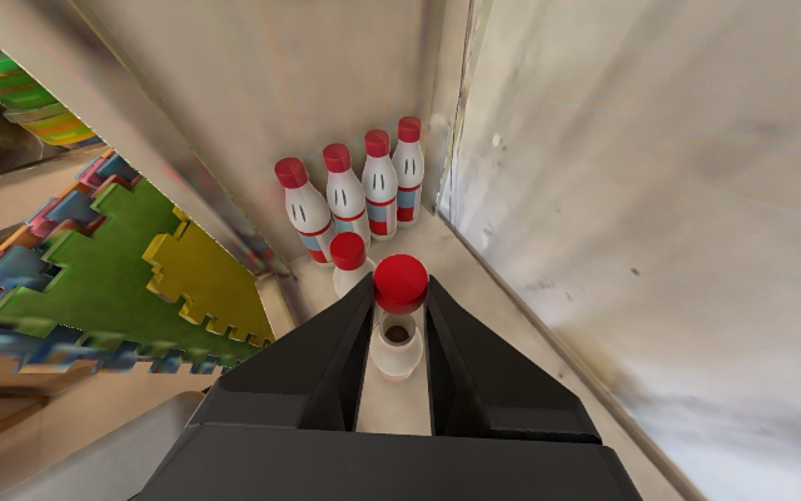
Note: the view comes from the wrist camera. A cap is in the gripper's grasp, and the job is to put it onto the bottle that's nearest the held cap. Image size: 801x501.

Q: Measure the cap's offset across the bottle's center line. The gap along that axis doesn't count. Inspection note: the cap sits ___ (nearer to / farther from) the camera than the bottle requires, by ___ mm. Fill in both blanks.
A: Farther from, 9.4 mm
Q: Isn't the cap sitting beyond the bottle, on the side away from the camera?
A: Yes
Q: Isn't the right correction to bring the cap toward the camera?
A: Yes
